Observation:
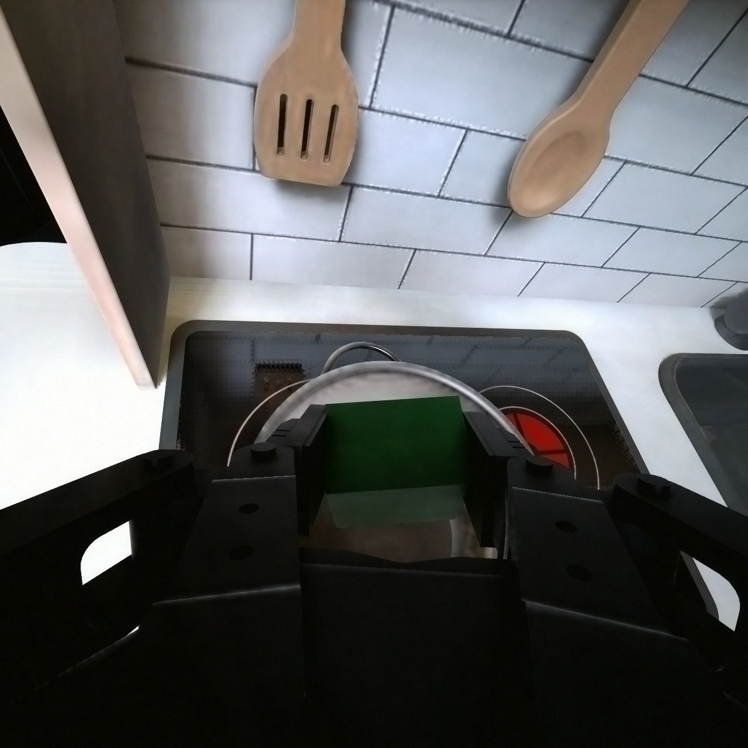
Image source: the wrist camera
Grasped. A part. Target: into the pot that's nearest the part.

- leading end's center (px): (392, 484)
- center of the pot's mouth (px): (411, 500)
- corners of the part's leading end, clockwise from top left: (335, 453), (442, 445), (455, 519), (336, 528)
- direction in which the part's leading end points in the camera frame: [0.00, 0.56, 0.83]
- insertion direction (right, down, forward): [-0.25, 0.52, 0.82]
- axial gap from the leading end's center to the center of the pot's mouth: 10 mm
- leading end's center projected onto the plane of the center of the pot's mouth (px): (384, 492)
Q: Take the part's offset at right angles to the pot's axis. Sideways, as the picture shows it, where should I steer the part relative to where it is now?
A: Further right
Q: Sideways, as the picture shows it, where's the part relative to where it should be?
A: Too far left
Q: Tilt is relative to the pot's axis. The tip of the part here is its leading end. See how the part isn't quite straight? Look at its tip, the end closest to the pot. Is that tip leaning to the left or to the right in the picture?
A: Right
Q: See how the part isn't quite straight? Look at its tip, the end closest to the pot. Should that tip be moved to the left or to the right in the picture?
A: Left
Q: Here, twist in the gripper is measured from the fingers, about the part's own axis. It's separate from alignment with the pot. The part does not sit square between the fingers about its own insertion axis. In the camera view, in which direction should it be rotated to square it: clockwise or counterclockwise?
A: Clockwise
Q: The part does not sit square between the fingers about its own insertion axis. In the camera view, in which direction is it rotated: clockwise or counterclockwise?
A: Counterclockwise
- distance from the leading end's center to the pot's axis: 10 mm
